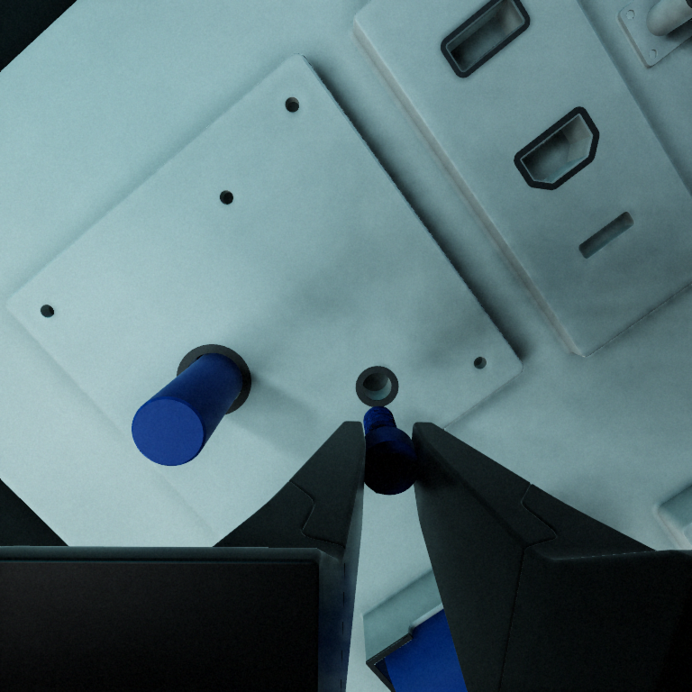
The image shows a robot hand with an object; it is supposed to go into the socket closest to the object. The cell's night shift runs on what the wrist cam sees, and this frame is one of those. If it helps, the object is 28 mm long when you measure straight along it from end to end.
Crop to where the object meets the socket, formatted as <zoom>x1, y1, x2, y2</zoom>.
<zoom>300, 340, 440, 480</zoom>
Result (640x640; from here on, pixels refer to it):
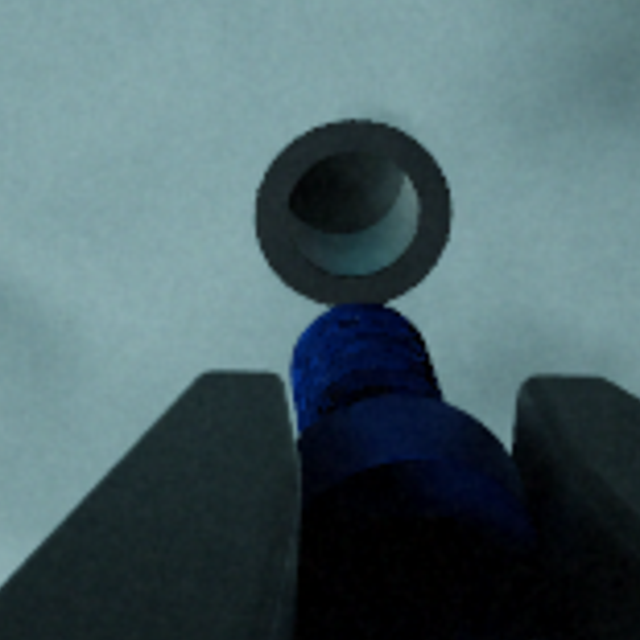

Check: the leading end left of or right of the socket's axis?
Left

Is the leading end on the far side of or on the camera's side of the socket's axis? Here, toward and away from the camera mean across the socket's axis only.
Far side

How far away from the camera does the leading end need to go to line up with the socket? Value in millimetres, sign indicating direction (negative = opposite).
-3.1

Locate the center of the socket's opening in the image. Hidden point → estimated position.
(353, 215)

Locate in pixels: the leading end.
(358, 363)

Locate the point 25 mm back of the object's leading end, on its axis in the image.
(405, 554)

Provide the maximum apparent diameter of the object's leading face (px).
140 px

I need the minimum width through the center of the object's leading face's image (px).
129 px

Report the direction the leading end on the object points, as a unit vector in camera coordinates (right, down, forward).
[-0.02, -0.21, 0.98]

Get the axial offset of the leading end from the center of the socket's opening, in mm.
18.2 mm

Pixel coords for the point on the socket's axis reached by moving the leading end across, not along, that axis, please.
(380, 306)

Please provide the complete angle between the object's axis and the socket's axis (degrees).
0 deg
